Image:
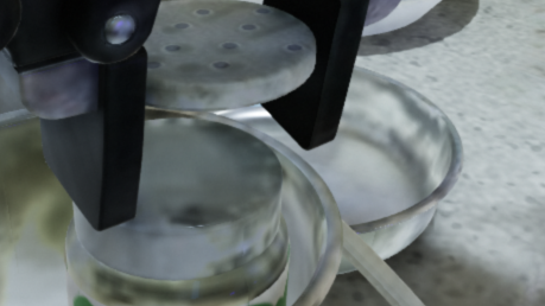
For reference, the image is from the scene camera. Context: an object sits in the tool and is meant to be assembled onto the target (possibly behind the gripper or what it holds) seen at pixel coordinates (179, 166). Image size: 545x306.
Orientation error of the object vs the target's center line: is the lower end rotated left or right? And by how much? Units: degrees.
right, 3°

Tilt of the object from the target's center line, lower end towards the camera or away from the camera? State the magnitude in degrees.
towards, 1°

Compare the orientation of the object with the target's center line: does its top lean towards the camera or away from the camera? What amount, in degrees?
away, 1°

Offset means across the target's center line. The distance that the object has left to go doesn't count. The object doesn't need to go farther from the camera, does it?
Yes, it does.
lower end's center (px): (205, 62)
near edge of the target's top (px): (177, 228)
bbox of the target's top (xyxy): [71, 115, 282, 228]
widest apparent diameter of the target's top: 212 px
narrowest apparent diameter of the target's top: 113 px
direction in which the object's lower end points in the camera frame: [-0.05, 0.87, 0.49]
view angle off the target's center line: 57°
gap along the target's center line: 26 mm
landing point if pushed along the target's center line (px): (203, 184)
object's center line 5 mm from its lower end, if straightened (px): (205, 36)
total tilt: 3°
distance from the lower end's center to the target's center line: 8 mm
